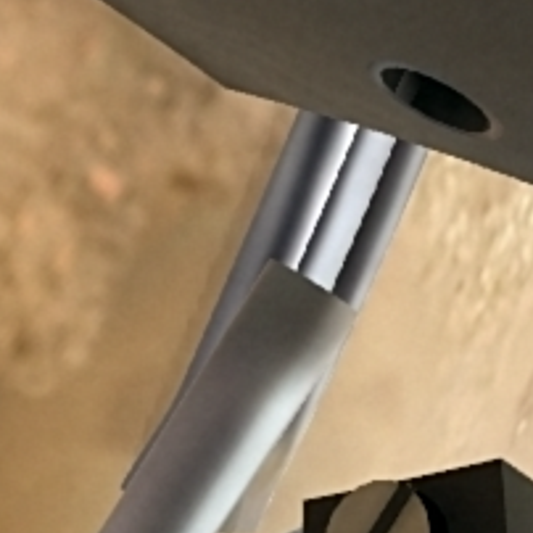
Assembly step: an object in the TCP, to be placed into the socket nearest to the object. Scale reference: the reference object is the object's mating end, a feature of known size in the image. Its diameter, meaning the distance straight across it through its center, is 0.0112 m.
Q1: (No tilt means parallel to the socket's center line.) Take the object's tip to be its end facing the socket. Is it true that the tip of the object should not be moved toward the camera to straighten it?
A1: No

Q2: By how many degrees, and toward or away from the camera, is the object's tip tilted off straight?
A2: 3 degrees, away from the camera.

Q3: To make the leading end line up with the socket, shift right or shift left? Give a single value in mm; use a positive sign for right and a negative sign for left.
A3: 2

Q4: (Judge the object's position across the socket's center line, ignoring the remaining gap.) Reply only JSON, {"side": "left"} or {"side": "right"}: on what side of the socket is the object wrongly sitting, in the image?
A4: {"side": "left"}

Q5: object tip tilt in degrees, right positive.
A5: 4

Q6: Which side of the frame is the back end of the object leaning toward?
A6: Left
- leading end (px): (314, 286)
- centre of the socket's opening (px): (435, 100)
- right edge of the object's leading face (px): (358, 314)
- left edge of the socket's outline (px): (379, 72)
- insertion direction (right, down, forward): [0.46, -0.87, -0.16]
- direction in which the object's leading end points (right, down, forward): [0.52, -0.84, -0.12]
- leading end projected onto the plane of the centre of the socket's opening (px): (416, 88)
